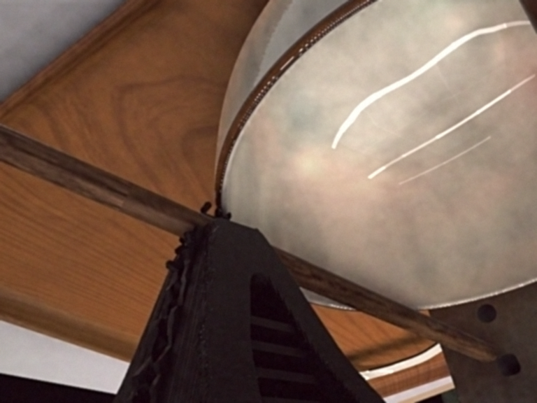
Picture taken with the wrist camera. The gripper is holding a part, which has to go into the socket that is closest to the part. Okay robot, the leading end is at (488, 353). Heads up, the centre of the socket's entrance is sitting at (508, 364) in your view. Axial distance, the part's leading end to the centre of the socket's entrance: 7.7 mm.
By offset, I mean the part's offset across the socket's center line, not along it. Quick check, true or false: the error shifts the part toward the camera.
False

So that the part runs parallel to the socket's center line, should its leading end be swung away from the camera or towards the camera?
Away

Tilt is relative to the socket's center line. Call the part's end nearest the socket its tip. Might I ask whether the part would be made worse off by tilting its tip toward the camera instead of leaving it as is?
Yes

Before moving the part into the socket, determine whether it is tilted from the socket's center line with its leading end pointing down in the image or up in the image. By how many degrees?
Up, 3°

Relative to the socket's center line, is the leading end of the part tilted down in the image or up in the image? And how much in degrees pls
Up, 3°

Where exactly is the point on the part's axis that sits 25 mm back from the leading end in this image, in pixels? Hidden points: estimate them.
(456, 340)

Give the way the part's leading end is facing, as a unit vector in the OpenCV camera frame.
[0.70, 0.37, 0.61]

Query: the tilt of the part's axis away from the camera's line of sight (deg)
25°

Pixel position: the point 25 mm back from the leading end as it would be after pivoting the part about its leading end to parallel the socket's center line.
(461, 338)

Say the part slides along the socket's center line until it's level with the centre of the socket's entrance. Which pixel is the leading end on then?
(496, 358)
